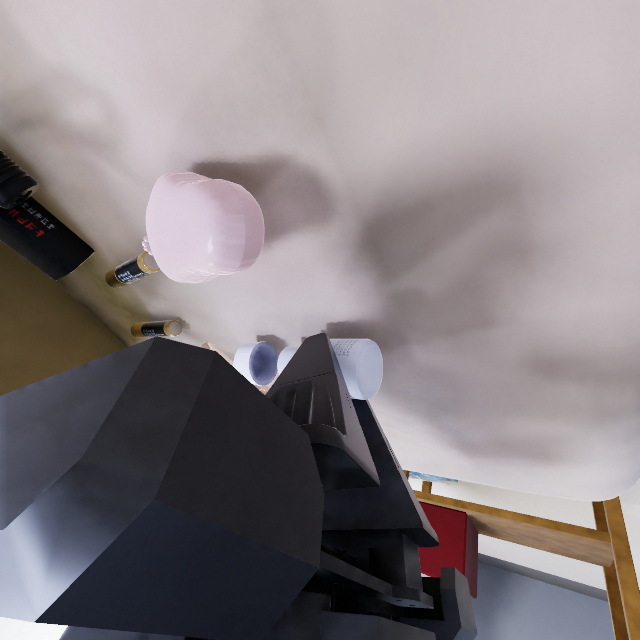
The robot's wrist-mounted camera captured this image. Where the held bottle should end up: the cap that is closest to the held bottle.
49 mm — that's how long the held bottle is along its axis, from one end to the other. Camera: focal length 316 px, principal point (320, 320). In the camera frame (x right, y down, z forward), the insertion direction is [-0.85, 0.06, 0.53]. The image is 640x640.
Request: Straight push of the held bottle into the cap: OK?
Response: Not yet. Swing the held bottle's back end 4.2° away from the camera, pivoting on its leading end. Then guide it straight in.
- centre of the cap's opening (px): (264, 363)
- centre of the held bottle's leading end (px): (289, 363)
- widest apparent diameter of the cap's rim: 38 px
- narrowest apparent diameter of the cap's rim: 25 px
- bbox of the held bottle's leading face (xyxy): [277, 346, 301, 381]
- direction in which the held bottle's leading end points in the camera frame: [-0.80, 0.03, 0.59]
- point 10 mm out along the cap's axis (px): (278, 363)
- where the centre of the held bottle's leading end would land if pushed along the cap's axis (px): (264, 363)
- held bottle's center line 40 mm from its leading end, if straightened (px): (358, 365)
